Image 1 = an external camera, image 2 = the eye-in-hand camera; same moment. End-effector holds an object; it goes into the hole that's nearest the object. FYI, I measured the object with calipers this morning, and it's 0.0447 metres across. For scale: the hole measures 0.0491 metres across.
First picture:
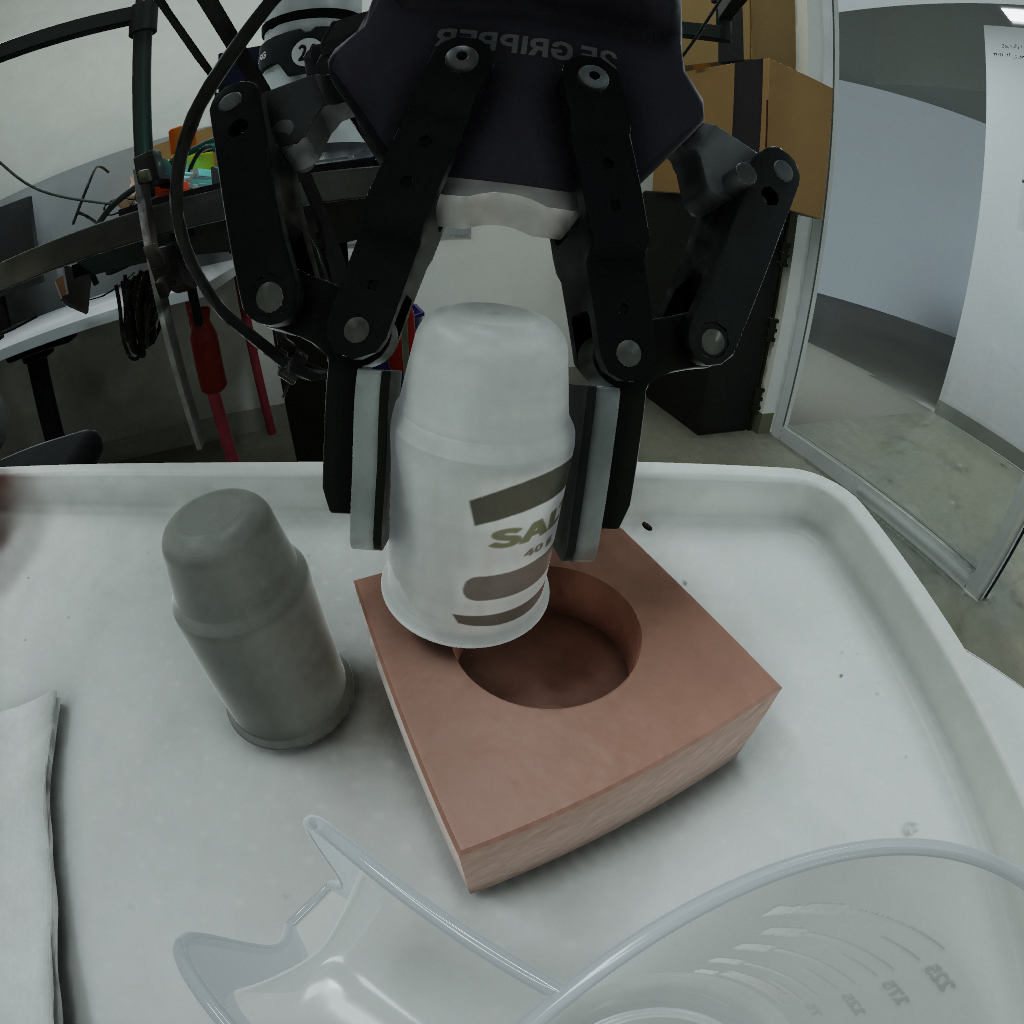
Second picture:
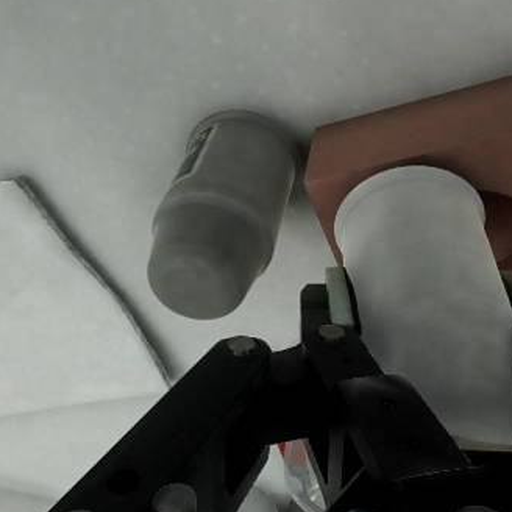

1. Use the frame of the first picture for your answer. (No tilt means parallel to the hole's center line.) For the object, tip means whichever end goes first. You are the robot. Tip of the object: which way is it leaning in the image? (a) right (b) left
b
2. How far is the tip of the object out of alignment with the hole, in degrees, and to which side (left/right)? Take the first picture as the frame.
7 degrees, left
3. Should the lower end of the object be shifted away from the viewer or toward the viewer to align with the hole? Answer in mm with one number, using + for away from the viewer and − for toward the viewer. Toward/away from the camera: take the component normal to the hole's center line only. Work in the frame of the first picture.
-12
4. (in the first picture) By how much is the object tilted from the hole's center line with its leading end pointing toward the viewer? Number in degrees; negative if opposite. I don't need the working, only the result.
-1
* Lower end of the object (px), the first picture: x=465, y=586
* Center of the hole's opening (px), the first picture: x=547, y=628
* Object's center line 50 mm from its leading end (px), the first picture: x=483, y=415
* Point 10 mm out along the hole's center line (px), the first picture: x=549, y=601
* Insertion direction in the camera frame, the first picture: [-0.01, 0.82, 0.57]
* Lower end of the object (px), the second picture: x=407, y=222
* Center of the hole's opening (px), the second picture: x=467, y=253
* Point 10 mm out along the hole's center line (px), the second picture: x=470, y=274
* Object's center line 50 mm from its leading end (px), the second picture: x=435, y=357
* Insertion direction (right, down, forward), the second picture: [0.17, -0.59, 0.79]
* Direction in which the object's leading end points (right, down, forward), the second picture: [0.05, -0.62, 0.79]
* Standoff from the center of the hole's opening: 4 mm
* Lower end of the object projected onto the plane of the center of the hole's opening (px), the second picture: x=407, y=215
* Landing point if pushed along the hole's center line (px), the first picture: x=466, y=597
